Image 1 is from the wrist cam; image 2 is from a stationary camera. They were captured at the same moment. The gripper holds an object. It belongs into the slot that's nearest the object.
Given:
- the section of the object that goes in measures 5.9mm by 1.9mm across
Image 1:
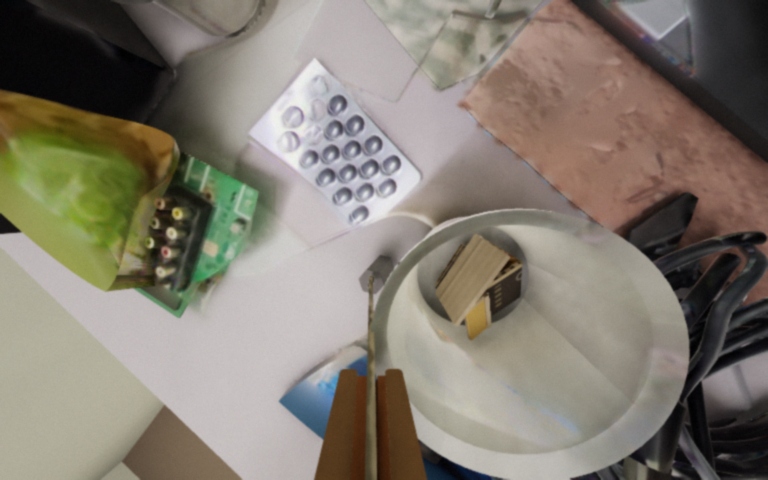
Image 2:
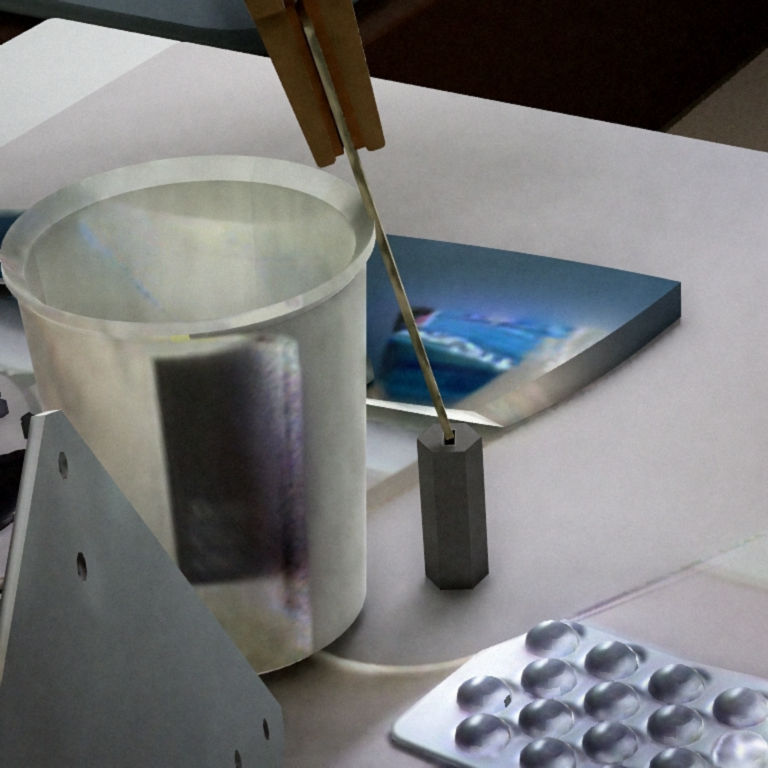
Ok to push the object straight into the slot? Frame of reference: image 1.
No. Swing the object's rear end 13° left and 5° up in the image, pivoting on its leading end. Turn it 9° clockwise, as seen from its rear end. Move the object 3 mm down in the image. Then push it straight in.
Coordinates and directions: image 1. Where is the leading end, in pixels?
(370, 277)
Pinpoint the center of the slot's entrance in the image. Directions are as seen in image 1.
(371, 282)
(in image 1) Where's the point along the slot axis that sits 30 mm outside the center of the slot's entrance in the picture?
(355, 303)
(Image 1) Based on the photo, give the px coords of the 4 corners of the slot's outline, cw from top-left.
(369, 275), (374, 277), (372, 288), (367, 287)
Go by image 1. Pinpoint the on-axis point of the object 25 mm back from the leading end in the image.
(370, 299)
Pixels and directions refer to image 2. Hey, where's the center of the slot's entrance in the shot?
(449, 437)
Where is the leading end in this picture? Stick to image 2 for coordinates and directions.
(449, 437)
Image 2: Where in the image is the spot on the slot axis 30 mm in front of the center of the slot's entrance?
(442, 323)
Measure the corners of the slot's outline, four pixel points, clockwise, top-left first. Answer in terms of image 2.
(443, 430), (455, 430), (454, 444), (443, 445)
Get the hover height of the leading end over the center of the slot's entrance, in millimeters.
2
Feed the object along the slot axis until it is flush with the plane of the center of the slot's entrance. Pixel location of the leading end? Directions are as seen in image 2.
(450, 444)
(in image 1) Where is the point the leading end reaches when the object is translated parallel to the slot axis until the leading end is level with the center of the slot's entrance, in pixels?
(371, 276)
